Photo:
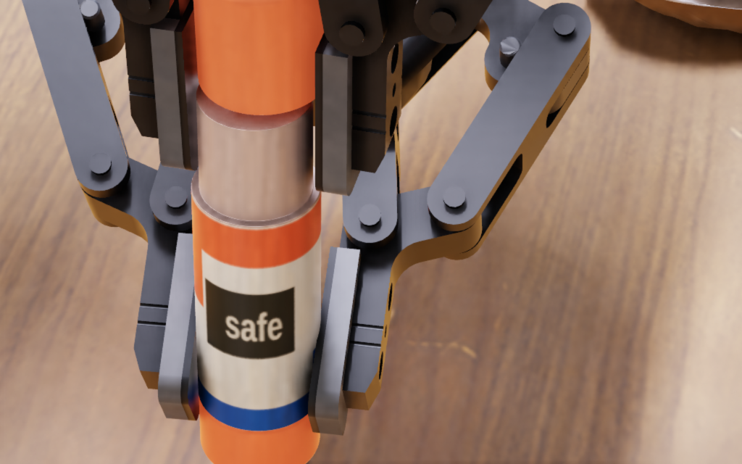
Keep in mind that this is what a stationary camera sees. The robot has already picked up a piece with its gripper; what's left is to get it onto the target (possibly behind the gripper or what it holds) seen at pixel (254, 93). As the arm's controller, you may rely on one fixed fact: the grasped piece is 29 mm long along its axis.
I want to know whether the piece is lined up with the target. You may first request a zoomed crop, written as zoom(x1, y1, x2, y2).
zoom(140, 0, 410, 270)
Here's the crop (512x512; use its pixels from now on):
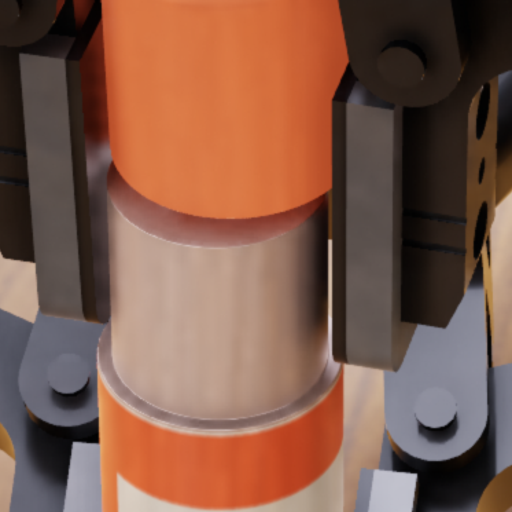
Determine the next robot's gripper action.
Move the piece 0.0020 m to the left and 0.0031 m toward the viewer. Then slide it straight on.
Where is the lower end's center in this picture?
[235, 139]
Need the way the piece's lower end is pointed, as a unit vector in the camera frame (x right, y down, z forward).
[0.01, 0.75, 0.67]
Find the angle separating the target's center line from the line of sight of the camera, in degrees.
52°
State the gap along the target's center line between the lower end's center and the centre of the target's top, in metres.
0.0028 m
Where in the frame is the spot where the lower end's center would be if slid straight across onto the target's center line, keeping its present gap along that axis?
[217, 157]
